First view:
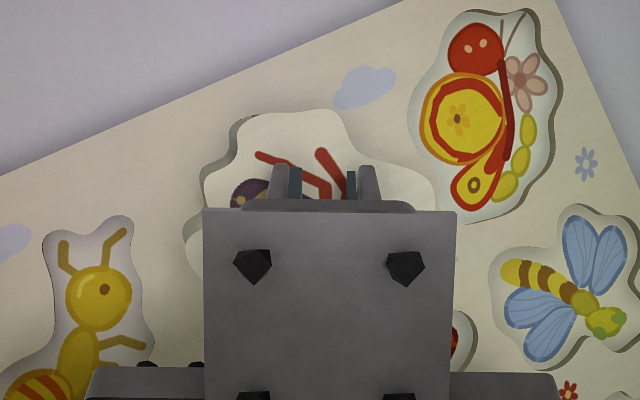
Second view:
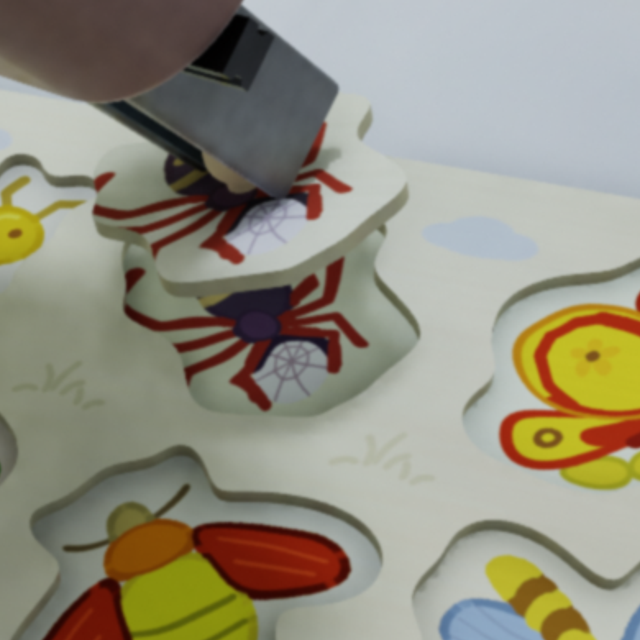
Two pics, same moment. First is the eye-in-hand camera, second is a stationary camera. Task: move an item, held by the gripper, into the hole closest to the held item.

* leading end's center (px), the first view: (313, 230)
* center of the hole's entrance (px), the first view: (294, 216)
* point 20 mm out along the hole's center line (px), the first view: (312, 215)
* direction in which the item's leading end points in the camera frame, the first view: [-0.01, 0.03, 1.00]
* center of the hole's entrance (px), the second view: (264, 293)
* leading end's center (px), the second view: (241, 192)
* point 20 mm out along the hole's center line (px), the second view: (265, 224)
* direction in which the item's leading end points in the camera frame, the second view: [0.29, 0.72, 0.63]
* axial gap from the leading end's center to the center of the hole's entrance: 30 mm
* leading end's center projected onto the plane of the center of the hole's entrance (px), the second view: (242, 298)
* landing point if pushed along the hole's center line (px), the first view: (286, 230)
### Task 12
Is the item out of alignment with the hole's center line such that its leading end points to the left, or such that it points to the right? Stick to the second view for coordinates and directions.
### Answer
right
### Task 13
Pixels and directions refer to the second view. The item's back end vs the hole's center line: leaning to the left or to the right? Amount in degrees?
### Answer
left, 11°
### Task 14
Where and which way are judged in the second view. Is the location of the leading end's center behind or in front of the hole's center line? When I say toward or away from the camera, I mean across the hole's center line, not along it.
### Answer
in front
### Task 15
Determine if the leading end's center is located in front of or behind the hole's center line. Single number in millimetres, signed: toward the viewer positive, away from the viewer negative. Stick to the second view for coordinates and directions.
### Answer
1
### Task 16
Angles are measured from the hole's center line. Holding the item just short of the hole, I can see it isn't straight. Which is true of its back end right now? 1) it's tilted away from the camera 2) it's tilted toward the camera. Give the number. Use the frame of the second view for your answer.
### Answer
1
